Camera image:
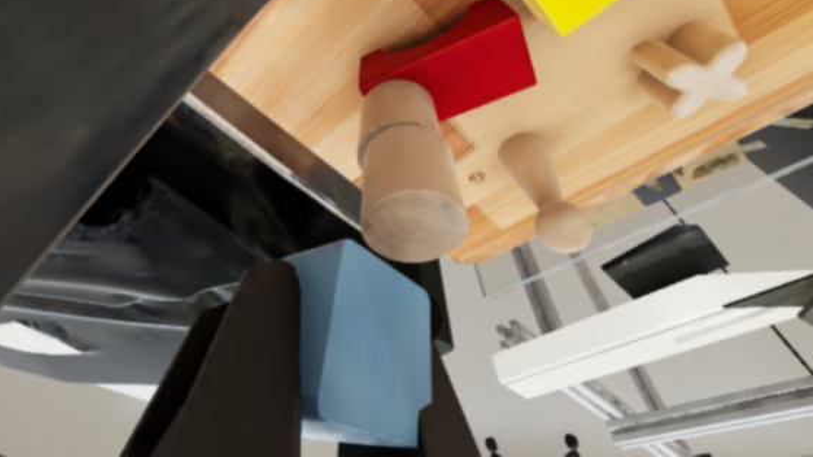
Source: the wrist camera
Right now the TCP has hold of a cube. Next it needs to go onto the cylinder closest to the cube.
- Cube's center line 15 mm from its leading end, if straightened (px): (335, 343)
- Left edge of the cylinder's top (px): (360, 231)
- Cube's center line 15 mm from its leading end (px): (329, 348)
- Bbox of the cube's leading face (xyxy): [253, 233, 429, 308]
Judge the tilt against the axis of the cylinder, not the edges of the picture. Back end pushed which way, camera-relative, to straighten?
Toward the camera.
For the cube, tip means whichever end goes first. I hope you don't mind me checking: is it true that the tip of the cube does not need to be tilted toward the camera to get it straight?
Yes
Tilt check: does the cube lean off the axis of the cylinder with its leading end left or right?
Right
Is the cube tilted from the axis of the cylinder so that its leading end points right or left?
Right
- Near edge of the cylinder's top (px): (416, 191)
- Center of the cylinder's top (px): (414, 231)
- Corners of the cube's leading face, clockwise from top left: (253, 263), (344, 233), (429, 292), (338, 308)
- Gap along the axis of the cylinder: 16 mm
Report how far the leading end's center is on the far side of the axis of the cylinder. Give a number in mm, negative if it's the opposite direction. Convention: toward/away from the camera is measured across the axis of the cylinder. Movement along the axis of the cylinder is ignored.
-2
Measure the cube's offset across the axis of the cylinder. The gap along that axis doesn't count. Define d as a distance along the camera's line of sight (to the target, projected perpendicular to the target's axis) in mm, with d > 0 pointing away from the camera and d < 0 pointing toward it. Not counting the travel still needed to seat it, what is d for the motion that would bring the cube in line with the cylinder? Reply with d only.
2
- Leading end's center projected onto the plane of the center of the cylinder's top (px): (345, 226)
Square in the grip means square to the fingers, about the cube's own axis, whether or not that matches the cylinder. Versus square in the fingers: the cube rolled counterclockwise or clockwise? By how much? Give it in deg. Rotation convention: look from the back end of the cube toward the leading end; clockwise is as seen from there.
10° clockwise
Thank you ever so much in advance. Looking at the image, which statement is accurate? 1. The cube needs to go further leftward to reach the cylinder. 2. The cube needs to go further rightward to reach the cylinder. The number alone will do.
2
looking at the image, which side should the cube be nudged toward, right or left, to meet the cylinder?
right
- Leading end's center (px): (340, 277)
